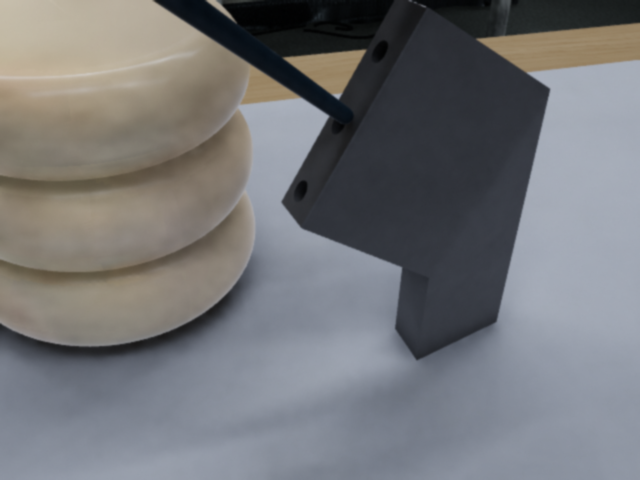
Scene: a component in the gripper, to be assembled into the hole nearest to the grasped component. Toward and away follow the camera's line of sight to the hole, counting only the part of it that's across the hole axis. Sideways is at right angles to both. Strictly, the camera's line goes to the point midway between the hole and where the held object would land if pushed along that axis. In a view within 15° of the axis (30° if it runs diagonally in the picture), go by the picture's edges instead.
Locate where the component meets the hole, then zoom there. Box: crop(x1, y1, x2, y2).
crop(260, 40, 390, 170)
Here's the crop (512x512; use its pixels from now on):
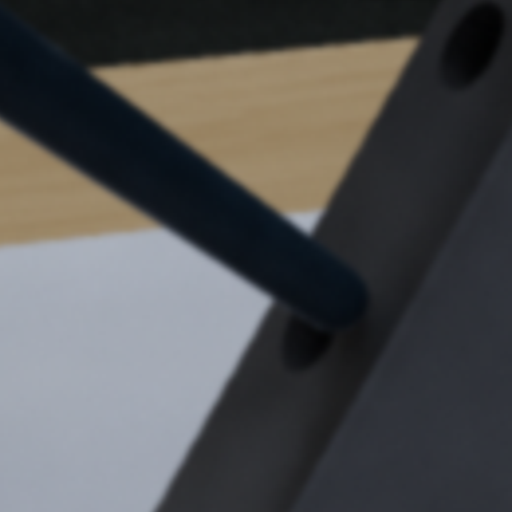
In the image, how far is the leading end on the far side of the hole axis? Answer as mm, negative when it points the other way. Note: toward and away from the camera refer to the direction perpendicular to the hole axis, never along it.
-5.8
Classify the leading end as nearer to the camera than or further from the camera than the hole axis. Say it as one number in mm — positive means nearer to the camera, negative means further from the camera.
+5.8
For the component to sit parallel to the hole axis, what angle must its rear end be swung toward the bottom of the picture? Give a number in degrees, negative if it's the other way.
+7
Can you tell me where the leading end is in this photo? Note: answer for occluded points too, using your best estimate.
(358,314)
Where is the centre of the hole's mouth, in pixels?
(310,328)
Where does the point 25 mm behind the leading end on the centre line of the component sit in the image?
(67,111)
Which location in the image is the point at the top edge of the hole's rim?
(332,285)
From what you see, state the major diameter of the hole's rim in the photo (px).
95 px
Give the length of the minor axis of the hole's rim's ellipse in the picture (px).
47 px
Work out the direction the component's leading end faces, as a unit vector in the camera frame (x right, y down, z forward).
[0.74, 0.41, 0.53]
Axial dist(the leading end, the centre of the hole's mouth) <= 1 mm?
Yes
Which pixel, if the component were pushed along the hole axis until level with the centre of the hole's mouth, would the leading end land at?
(365,317)
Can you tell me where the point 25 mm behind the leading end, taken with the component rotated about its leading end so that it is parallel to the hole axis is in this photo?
(46,155)
